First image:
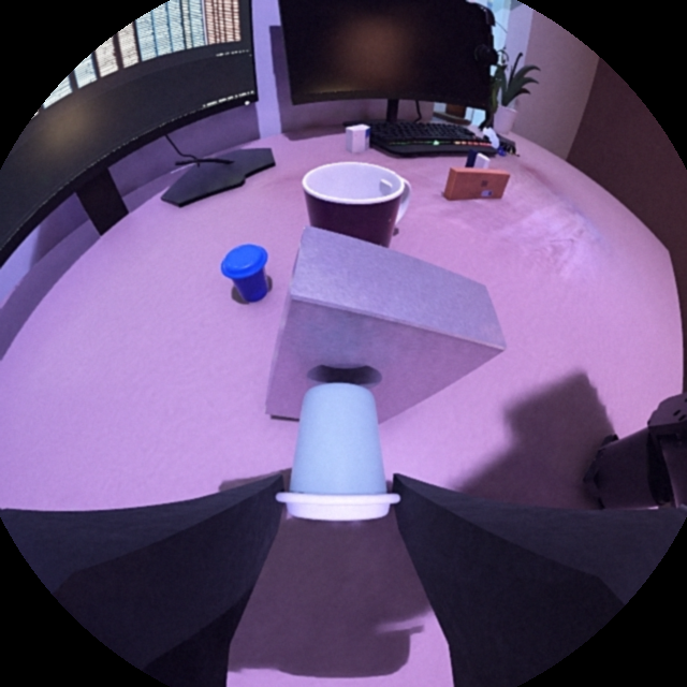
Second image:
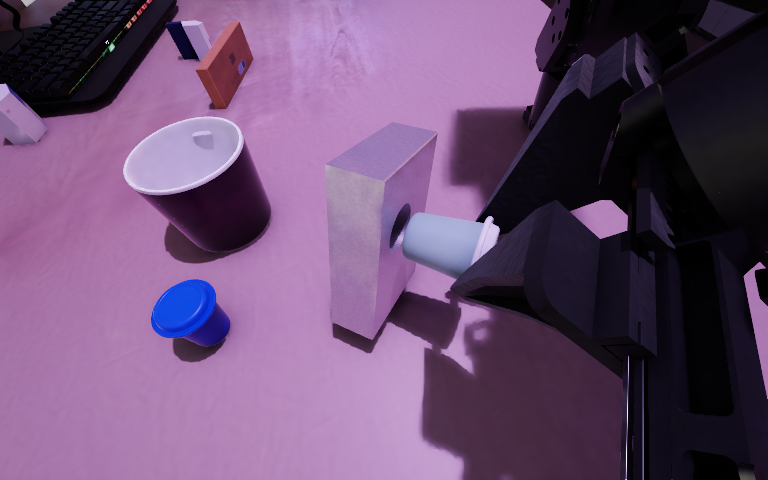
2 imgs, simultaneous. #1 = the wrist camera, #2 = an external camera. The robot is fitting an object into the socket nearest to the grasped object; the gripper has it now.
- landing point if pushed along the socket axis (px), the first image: (339, 379)
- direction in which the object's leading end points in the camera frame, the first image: [0.00, -0.84, 0.55]
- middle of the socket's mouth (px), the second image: (400, 228)

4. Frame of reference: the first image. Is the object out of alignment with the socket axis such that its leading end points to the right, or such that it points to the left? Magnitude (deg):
0.8 deg left
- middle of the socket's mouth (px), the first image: (344, 379)
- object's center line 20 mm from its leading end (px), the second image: (447, 245)
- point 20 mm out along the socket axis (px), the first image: (343, 433)
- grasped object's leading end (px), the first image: (339, 395)

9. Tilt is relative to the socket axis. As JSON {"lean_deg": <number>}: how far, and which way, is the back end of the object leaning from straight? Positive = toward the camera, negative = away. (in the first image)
{"lean_deg": 2.3}

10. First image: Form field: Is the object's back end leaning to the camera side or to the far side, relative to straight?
The back end leans 2.3° to the camera side.

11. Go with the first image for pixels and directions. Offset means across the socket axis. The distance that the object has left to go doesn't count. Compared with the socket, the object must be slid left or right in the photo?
Right

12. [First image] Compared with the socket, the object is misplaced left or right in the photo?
Left
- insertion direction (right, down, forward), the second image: [-0.90, -0.31, 0.31]
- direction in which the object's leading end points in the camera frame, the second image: [-0.90, -0.28, 0.33]
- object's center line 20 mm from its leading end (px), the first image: (338, 451)
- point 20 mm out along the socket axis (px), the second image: (436, 240)
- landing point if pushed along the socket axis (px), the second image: (399, 231)
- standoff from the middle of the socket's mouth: 6 mm
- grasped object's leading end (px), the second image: (410, 234)
